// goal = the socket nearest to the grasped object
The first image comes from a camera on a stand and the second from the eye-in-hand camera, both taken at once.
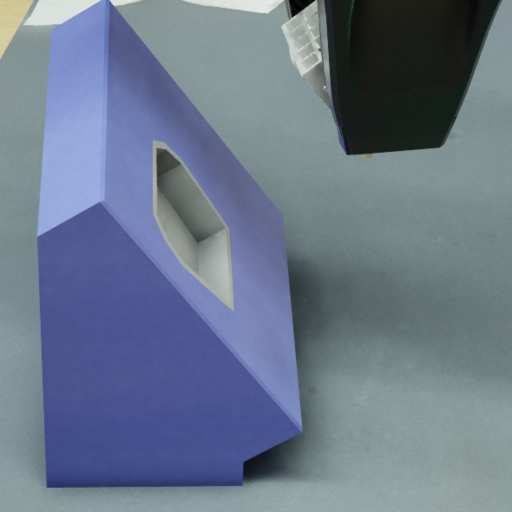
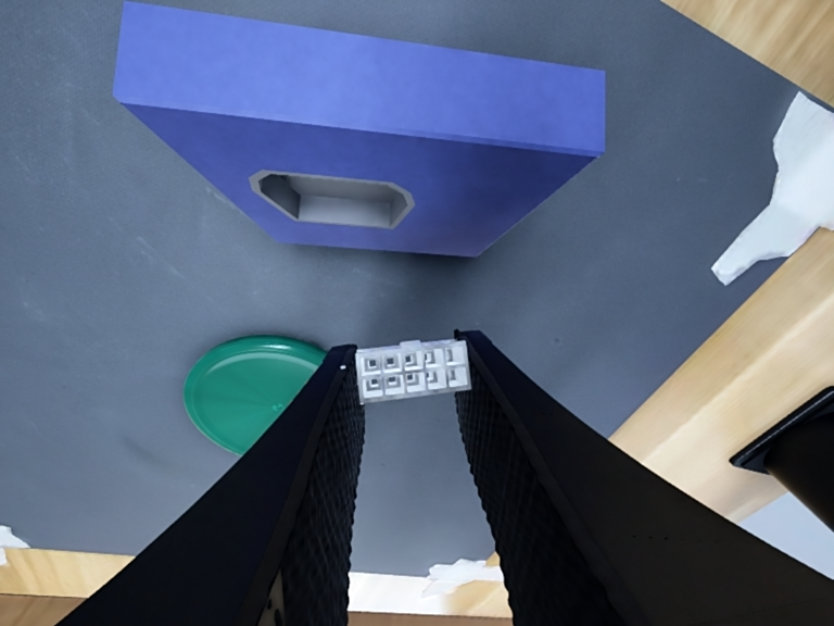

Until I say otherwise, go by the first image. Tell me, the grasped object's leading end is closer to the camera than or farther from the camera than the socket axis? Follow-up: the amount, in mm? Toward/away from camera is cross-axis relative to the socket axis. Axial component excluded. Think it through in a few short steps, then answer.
The first image: leading end at [320, 94], socket at [193, 223]
The second image: leading end at [406, 342], socket at [338, 205]
Let g be the gap along the axis, d the offset away from the first image's camera, and s the offset downward in the first image
s ≈ -10.4 mm
In the first image it looks 35.1 mm out along the axis: 0.95 g + 0.32 d = 35.1
In the second image it looks 17.6 mm across the axis (right is positive): 0.93 d - 0.38 s = 17.6
Solving: g = 32.0 mm, d = 14.7 mm
So: farther, 14.7 mm
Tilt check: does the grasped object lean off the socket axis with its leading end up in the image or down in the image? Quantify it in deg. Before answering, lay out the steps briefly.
Leading end at [320, 94]
10 mm back along its center line: [360, 64]
If it were straight, that would be at [362, 70]
The difference has a component of 6.4 px up in the image
At about 5.0 px/mm, that's 6.4 / 5.0 = 1.3 mm
Its tail end leans asin(1.3 / 10) = 7° that way, so its leading end points down in the image
So: down, 7 degrees
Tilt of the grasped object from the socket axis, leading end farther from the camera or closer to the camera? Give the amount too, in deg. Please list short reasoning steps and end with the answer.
If it were straight, the grasped object would be seen about 76° from end-on
It's seen about 82° from end-on
Its tail end leans 82 - 76 = 6° farther from the camera, so its leading end points closer to the camera
So: closer, 6 degrees
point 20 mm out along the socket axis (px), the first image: [277, 177]
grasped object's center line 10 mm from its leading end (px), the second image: [411, 385]
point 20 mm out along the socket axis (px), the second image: [332, 287]
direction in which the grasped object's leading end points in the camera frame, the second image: [-0.11, -0.99, 0.11]
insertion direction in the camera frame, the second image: [0.05, -1.00, 0.07]
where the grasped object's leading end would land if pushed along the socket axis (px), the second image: [413, 209]
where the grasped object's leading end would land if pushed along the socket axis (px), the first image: [188, 167]
